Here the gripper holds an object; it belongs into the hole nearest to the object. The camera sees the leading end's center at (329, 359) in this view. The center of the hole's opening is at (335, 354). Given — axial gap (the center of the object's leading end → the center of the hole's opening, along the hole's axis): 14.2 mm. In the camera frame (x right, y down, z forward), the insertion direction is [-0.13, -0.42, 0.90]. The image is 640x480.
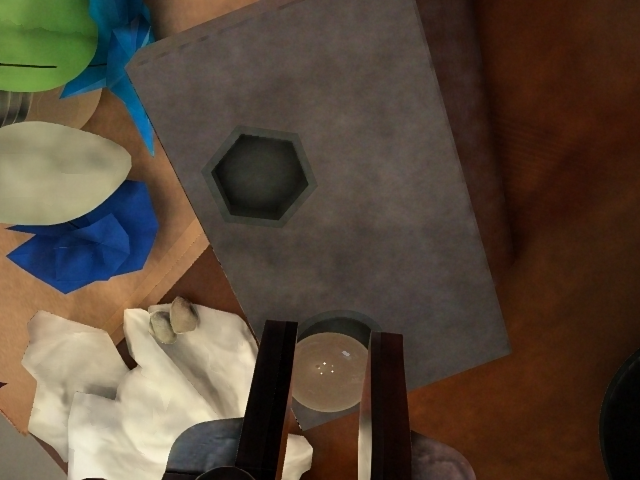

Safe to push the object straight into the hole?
Not yet. Tilt the object's tail end 11.1° to the right and 3.7° toward the viewer, pivoting on its leading end. Shift the object 1.7 mm to the right and 9.2 mm away from the viewer. Then slide it straight in.
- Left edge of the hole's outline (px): (292, 365)
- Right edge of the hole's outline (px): (378, 343)
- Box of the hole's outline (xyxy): [292, 317, 378, 389]
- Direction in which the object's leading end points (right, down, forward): [0.05, -0.51, 0.86]
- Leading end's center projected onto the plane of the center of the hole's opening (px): (321, 325)
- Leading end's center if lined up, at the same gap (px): (345, 390)
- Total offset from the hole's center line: 9.3 mm
